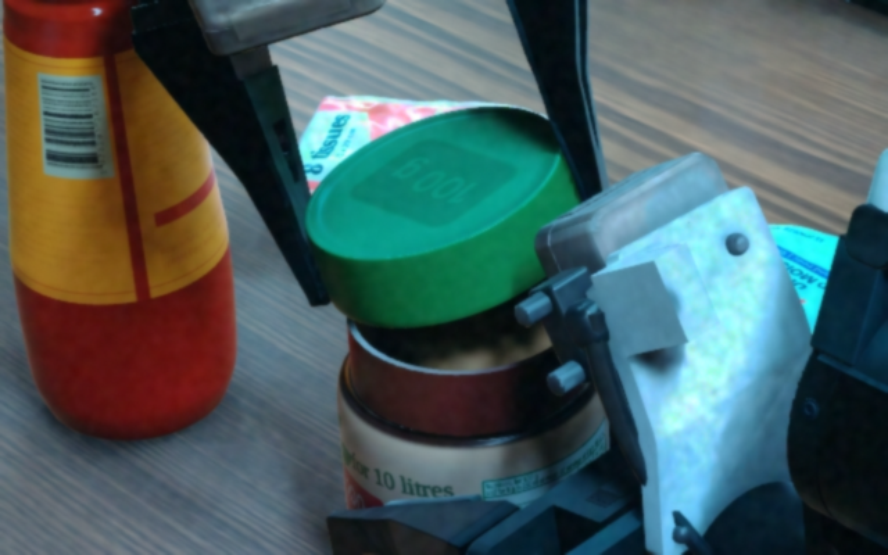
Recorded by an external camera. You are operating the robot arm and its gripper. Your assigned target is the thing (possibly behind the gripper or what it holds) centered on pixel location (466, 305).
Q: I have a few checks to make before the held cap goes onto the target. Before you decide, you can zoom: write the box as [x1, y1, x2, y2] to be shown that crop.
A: [180, 20, 600, 440]
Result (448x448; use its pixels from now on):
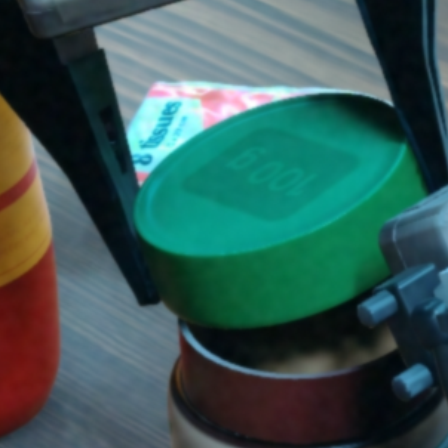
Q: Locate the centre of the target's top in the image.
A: (306, 305)
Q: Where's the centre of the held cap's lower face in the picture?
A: (295, 242)
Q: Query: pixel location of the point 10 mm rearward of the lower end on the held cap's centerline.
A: (282, 206)
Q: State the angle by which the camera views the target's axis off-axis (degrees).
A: 58
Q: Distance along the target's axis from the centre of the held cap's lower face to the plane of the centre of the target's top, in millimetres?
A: 10 mm
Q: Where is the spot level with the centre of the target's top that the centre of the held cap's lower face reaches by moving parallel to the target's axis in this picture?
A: (298, 278)
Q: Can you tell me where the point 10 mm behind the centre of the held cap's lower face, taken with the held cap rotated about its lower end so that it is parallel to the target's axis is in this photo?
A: (293, 205)
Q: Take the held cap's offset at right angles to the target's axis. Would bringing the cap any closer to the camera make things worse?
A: No
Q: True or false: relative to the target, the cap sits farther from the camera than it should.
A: True
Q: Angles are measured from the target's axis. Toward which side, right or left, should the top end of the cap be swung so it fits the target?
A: right
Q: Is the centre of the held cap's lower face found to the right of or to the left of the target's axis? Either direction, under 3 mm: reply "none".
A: none
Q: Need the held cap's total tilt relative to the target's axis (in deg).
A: 15
